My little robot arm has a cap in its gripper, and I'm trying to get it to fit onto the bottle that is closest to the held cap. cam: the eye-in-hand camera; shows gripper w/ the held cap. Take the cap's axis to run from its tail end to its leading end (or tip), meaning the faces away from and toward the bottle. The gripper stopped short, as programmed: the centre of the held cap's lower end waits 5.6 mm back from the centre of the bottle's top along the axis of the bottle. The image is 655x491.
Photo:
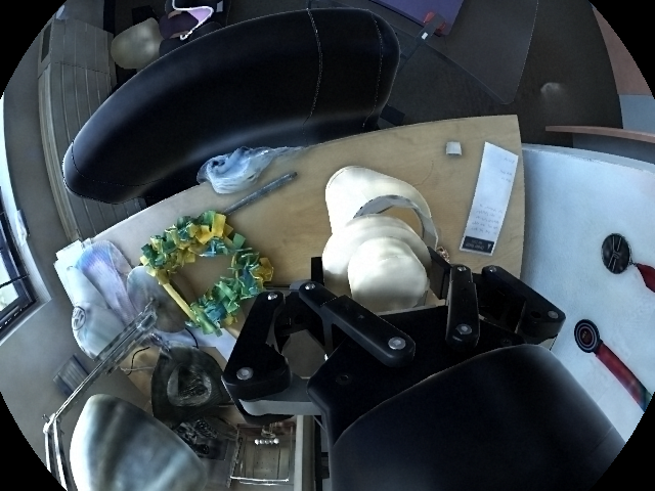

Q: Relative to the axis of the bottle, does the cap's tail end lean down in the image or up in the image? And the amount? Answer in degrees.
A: down, 5°
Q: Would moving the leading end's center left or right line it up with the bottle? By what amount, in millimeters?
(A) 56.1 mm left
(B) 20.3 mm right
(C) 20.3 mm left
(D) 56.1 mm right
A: B
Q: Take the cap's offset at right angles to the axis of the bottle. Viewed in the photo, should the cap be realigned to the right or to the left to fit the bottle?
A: Right
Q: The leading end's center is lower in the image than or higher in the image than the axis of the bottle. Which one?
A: lower
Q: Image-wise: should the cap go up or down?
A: Up
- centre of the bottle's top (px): (398, 247)
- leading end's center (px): (372, 260)
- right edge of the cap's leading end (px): (418, 259)
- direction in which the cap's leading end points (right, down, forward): [-0.04, -0.45, 0.89]
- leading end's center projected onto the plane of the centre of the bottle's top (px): (370, 257)
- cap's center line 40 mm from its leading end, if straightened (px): (386, 291)
